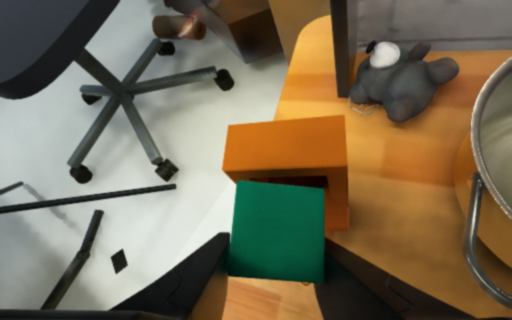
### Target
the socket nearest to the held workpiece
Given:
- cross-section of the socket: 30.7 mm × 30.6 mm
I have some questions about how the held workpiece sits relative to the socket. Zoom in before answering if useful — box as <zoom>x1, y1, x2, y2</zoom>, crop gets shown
<zoom>160, 50, 380, 270</zoom>
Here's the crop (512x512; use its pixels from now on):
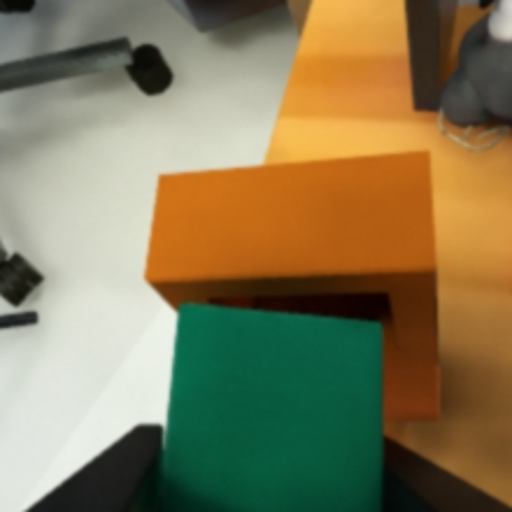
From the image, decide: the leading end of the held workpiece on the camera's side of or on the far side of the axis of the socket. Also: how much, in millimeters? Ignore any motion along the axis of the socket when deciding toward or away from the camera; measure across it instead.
15.9 mm to the camera's side
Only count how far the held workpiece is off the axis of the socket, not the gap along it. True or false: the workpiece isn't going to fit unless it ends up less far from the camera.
False
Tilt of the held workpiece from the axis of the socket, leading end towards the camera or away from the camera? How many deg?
5 deg towards
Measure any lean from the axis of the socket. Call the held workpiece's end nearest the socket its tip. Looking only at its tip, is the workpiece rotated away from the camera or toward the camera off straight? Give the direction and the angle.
Toward the camera, 5°
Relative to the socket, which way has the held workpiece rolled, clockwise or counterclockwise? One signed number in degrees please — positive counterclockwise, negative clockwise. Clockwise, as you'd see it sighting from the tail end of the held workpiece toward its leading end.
-22
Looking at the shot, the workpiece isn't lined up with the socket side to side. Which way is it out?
Left
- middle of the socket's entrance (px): (309, 326)
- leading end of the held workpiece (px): (266, 333)
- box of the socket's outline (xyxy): [206, 292, 399, 351]
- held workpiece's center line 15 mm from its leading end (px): (261, 429)
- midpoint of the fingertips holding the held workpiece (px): (242, 459)
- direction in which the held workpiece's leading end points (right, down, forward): [0.08, -0.94, 0.33]
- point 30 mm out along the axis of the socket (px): (304, 495)
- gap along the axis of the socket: 7.3 mm
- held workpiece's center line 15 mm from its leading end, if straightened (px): (261, 428)
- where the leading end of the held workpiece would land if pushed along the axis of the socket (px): (269, 291)
